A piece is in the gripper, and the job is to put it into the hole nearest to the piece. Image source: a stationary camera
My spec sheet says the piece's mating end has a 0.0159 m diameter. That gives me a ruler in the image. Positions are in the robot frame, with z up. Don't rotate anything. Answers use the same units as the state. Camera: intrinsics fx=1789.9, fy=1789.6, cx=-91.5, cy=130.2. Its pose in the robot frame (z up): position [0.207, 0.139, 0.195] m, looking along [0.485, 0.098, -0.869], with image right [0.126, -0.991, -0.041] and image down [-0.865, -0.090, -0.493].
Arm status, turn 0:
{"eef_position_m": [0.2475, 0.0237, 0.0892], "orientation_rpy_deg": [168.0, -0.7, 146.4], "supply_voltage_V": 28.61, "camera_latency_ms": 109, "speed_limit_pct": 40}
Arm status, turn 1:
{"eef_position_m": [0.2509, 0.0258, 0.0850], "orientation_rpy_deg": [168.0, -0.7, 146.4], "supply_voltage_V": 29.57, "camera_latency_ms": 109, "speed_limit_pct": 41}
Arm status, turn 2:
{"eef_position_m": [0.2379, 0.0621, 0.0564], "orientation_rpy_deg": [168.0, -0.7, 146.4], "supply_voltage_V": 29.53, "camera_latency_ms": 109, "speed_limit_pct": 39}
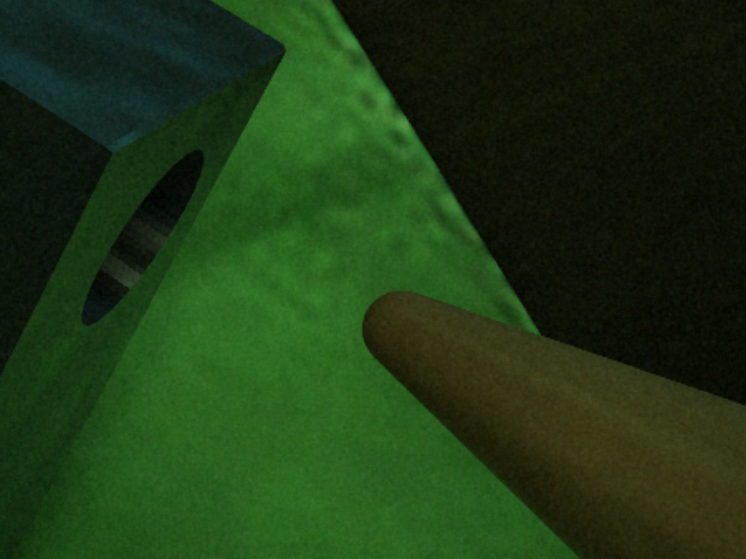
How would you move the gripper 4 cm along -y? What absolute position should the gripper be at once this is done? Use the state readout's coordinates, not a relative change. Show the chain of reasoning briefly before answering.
Now at [0.2379, 0.0621, 0.0564]
Move by [0.0000, -0.0400, 0.0000]
x: 0.2379 + 0.0000 = 0.2379
y: 0.0621 - 0.0400 = 0.0221
z: 0.0564 + 0.0000 = 0.0564
Final answer: [0.2379, 0.0221, 0.0564]
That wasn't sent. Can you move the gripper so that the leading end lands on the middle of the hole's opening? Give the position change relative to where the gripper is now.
[0.0059, 0.0187, -0.0029]
